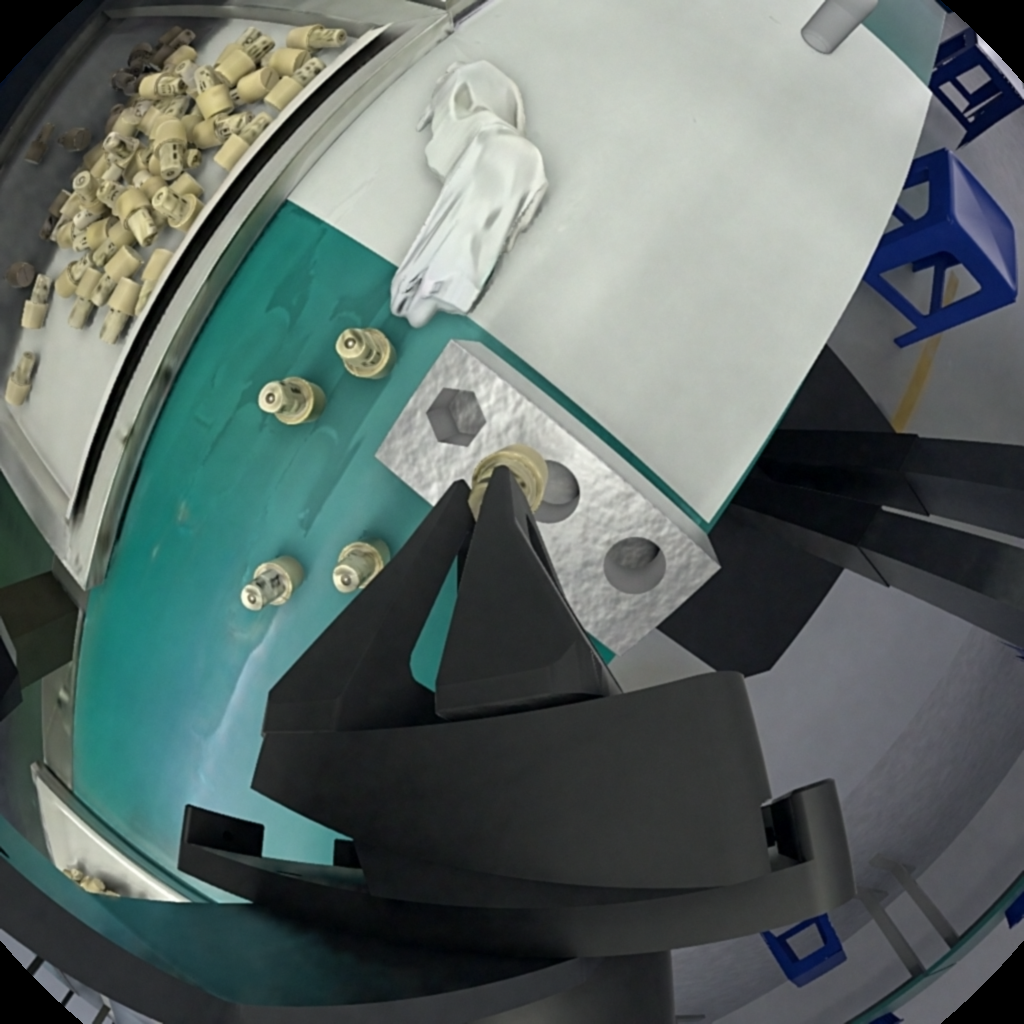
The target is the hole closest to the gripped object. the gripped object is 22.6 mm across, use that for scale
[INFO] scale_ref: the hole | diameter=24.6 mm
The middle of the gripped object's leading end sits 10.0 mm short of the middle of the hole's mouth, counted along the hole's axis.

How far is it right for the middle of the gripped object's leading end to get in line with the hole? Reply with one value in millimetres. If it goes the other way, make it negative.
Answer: 8.1
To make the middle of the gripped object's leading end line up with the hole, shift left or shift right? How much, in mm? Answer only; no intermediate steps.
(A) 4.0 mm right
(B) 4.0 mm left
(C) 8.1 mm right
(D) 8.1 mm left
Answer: C
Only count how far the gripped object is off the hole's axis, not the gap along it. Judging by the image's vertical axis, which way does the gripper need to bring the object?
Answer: Down
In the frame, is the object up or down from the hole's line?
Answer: It's up from the line in the frame.
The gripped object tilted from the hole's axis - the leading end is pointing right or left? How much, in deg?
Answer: left, 0.6°
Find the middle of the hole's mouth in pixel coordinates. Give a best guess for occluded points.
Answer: (546, 492)
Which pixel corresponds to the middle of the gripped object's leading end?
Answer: (519, 472)
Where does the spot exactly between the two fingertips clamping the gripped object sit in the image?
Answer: (489, 488)
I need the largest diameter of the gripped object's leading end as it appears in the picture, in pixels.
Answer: 59 px
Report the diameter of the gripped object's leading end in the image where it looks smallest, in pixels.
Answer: 54 px
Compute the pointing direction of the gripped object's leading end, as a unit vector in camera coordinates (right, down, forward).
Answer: [0.22, -0.33, 0.92]
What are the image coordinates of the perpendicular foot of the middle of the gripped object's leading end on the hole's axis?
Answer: (542, 500)
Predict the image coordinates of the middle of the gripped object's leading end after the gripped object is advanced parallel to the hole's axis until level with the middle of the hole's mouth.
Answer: (525, 465)
